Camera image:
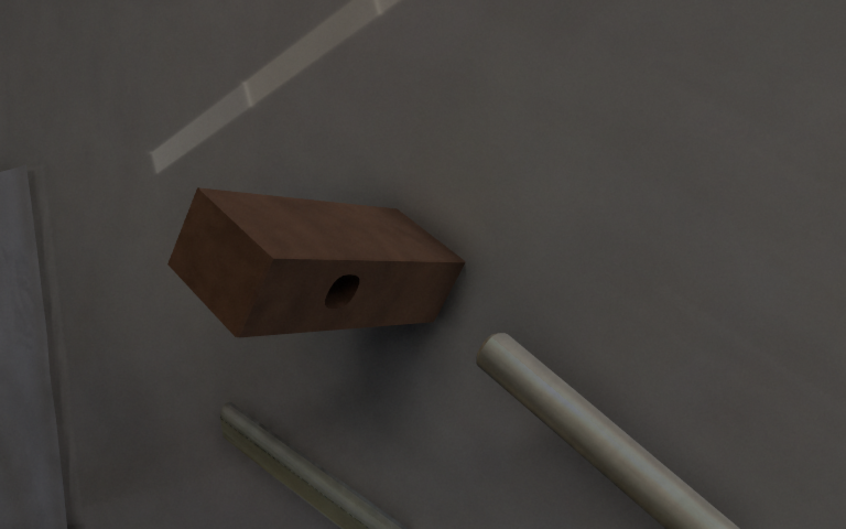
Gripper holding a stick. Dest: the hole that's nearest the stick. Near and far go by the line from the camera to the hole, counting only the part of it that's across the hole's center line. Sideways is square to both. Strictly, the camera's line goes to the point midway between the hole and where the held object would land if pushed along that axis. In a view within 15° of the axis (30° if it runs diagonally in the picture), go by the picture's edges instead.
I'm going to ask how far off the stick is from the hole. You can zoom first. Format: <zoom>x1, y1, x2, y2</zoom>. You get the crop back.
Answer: <zoom>250, 130, 620, 500</zoom>
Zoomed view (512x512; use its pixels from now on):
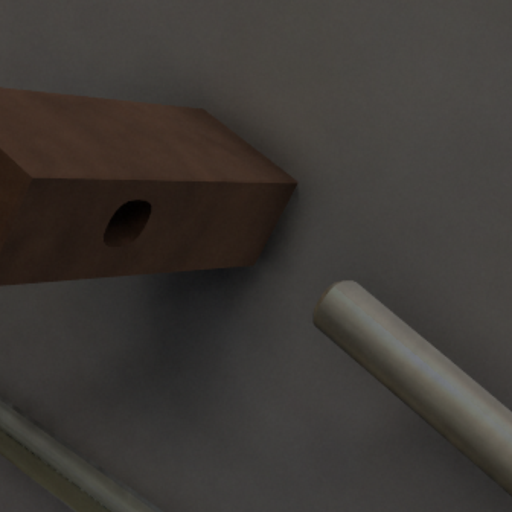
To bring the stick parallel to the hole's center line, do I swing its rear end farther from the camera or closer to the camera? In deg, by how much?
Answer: 1° farther
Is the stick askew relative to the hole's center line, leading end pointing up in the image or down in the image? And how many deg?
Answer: 0°
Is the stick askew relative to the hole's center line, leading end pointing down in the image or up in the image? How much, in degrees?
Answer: 0°
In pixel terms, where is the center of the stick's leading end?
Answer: (330, 299)
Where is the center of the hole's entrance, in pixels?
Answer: (127, 223)
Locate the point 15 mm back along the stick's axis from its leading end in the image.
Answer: (426, 379)
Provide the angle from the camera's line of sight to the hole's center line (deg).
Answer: 56
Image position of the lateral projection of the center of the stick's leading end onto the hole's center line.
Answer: (280, 361)
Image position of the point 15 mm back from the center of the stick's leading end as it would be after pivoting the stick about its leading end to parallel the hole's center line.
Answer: (427, 380)
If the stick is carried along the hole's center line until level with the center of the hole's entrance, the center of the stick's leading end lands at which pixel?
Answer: (173, 168)
